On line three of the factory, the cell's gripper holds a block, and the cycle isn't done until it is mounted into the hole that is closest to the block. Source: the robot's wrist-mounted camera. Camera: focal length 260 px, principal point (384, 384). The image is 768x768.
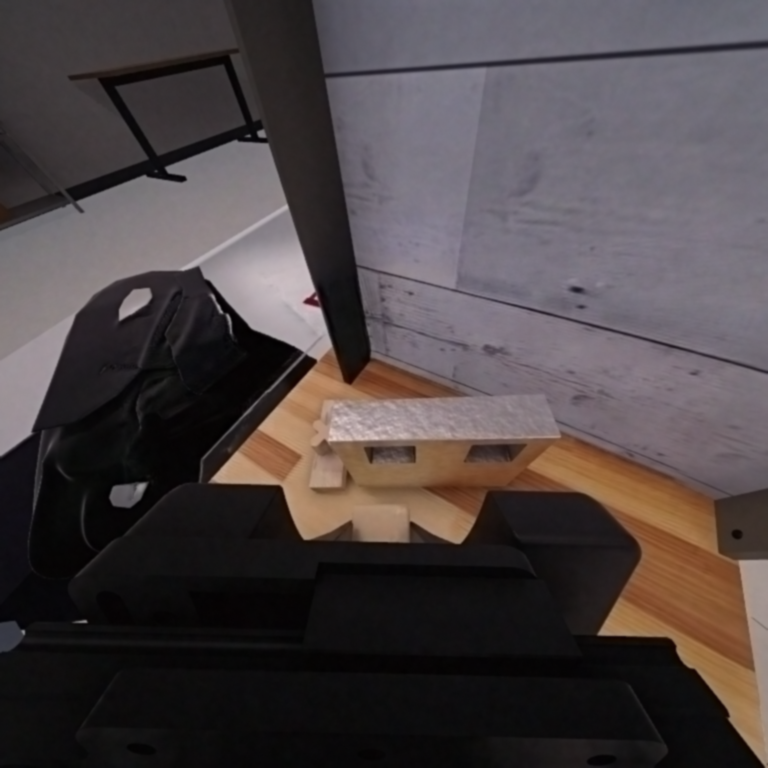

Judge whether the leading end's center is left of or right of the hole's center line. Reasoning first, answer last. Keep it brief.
Leading end at (383, 508), hole at (391, 455)
Gap along the axis ≈ 31.4 mm
Pushed straight in, it lands at (383, 455)
Its miss has a component of 7.2 px left
Scale that way ≈ 1.55 px/mm
Offset = 7.2 / 1.55 = 4.6 mm
Answer: left

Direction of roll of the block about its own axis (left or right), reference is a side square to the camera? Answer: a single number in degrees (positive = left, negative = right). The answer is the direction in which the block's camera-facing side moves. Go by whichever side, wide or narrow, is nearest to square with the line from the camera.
5

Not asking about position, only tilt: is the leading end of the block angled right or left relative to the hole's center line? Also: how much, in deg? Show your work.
Leading end at (383, 508)
10 mm back along its center line: (382, 528)
If it were straight, that would be at (382, 528)
The difference has a component of 0.1 px left
At about 1.8 px/mm, that's 0.1 / 1.8 = 0.1 mm
Its back end leans asin(0.1 / 10) = 1° that way, so its leading end points right
Answer: right, 1°

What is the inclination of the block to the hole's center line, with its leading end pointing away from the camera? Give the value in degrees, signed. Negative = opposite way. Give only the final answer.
1
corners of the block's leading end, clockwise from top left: (352, 503), (409, 503), (409, 513), (361, 513)
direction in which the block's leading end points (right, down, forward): [0.02, -0.81, 0.59]
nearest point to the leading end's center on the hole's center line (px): (391, 508)
